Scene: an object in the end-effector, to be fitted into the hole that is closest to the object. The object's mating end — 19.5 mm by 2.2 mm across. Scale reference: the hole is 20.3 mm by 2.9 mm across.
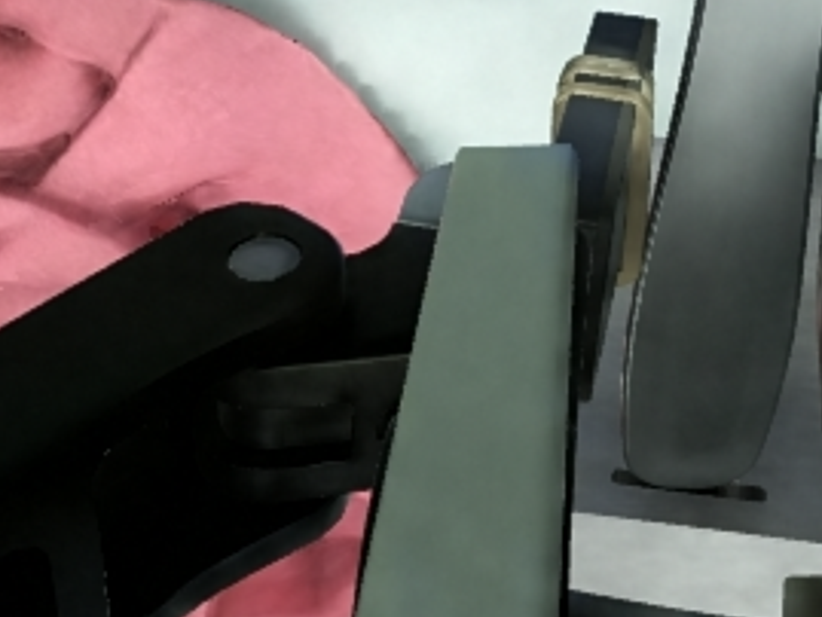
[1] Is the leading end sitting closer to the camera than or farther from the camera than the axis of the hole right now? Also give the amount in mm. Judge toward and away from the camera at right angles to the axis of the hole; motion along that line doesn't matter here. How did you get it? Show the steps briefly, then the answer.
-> Leading end at (685, 484), hole at (689, 485)
Gap along the axis ≈ 1.4 mm
Pushed straight in, it lands at (684, 493)
Its miss has a component of 8.4 px closer to the camera
Scale that way ≈ 5.3 px/mm
Offset = 8.4 / 5.3 = 1.6 mm
So: Closer, 1.6 mm
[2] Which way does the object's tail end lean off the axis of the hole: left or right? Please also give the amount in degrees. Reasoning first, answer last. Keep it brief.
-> Leading end at (685, 484)
50 mm back along its center line: (743, 148)
If it were straight, that would be at (741, 145)
The difference has a component of 2.3 px right
At about 8.92 px/mm, that's 2.3 / 8.92 = 0.3 mm
Its tail end leans asin(0.3 / 50) = 0° that way
So: 0°
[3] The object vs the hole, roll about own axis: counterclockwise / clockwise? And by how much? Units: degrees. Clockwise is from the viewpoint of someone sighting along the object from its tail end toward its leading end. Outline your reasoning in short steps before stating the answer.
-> Across its leading end, its midline runs from (636, 483) to (733, 485)
Matched to the hole, that would run from (636, 478) to (734, 491)
So it's rolled about 9° counterclockwise
So: Counterclockwise, 9°
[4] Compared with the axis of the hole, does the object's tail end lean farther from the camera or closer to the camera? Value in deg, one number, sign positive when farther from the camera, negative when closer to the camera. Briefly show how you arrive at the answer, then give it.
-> If it were straight, the object would be seen about 48° from end-on
It's seen about 48° from end-on
Its tail end leans 48 - 48 = 0°
So: 0
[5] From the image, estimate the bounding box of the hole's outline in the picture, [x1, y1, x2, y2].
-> [612, 469, 766, 501]
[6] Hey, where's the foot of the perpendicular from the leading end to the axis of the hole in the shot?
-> (690, 477)
